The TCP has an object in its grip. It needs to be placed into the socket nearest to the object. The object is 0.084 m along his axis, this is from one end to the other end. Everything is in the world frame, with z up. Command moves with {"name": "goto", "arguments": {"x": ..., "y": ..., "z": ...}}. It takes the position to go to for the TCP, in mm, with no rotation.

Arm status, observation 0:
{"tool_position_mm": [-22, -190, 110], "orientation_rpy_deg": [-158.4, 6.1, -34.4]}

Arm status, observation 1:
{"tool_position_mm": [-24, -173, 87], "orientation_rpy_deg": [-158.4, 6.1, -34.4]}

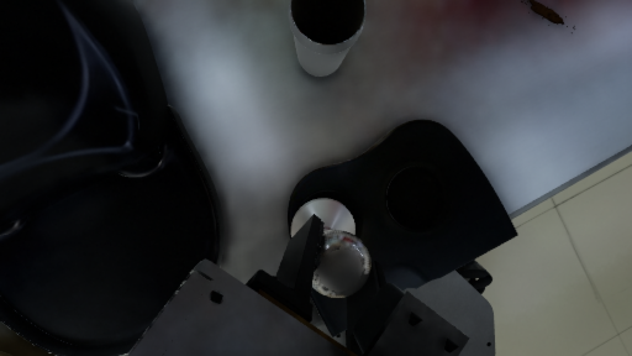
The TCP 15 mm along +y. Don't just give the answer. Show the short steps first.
Now at [-24, -173, 87]
Move by [0, 15, 0]
x: -24 + 0 = -24
y: -173 + 15 = -158
z: 87 + 0 = 87
Final answer: {"name": "goto", "arguments": {"x": -24, "y": -158, "z": 87}}

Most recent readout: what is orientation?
[-158.4, 6.1, -34.4]
